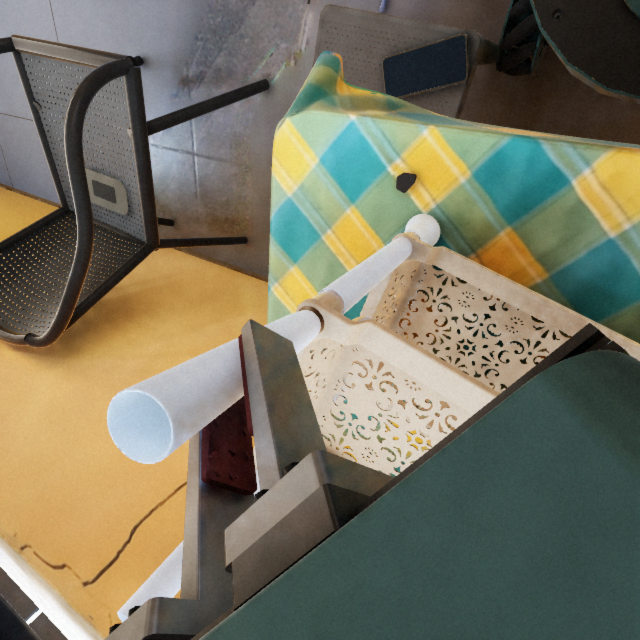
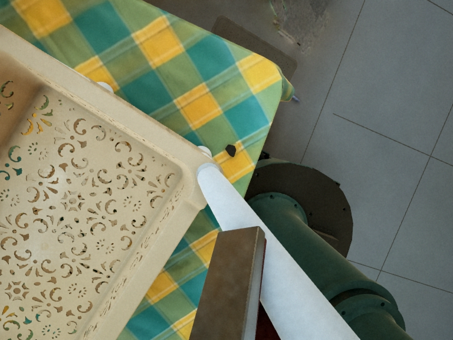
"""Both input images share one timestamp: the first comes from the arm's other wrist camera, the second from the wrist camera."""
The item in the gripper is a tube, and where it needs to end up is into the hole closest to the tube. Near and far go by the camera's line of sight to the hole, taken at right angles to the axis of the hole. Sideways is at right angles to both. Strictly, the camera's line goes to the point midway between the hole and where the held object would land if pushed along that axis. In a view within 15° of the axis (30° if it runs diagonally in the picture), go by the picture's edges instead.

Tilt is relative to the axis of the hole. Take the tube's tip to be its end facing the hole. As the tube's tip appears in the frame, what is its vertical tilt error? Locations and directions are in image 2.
Tip tilted up
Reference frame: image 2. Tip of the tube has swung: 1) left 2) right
1
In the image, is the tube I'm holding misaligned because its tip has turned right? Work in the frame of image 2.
No
